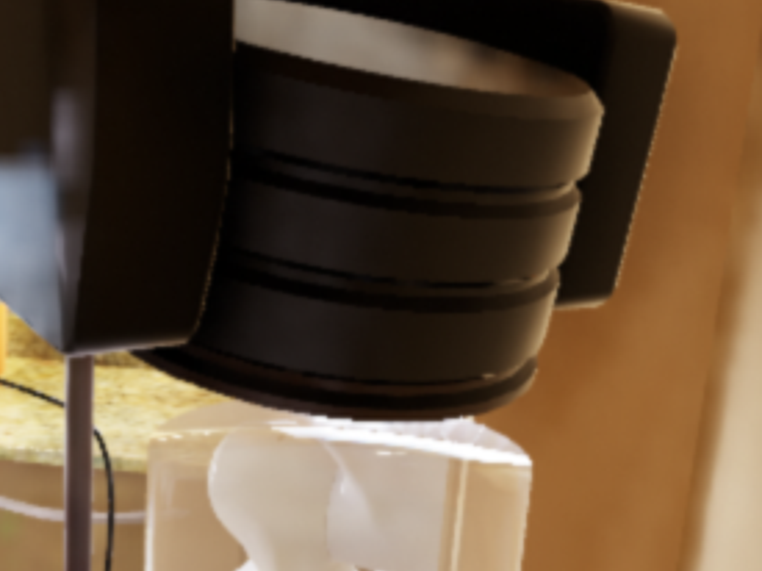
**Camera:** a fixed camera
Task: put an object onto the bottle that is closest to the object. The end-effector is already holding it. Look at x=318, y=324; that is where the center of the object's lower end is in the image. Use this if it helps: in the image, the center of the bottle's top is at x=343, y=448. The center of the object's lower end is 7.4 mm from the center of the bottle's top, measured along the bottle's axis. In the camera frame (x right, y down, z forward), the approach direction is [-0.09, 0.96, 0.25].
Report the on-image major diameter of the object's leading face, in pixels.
452 px

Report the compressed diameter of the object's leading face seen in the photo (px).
161 px

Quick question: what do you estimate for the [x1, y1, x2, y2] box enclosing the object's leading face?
[89, 249, 534, 426]

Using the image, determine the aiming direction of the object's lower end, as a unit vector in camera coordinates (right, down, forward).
[-0.20, 0.90, 0.38]

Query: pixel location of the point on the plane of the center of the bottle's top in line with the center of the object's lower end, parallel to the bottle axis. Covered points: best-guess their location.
x=311, y=429

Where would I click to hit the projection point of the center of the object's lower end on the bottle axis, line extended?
x=351, y=338

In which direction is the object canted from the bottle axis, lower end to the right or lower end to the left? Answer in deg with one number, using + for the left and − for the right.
6

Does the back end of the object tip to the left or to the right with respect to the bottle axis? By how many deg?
Right, 6°

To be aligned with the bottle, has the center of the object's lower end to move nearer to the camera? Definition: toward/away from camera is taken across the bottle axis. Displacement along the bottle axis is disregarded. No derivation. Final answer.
Yes

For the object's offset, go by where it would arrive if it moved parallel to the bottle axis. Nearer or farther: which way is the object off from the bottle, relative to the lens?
Farther

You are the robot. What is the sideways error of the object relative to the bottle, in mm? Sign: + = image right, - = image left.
-2.2 mm

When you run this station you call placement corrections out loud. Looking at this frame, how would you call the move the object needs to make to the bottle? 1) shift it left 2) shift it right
2

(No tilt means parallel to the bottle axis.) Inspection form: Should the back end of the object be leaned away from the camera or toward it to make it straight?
The back end should be leaned 9° away from the camera.

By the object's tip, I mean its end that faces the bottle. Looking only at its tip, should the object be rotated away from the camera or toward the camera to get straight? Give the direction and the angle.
Toward the camera, 9°

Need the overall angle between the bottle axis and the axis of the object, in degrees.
10°
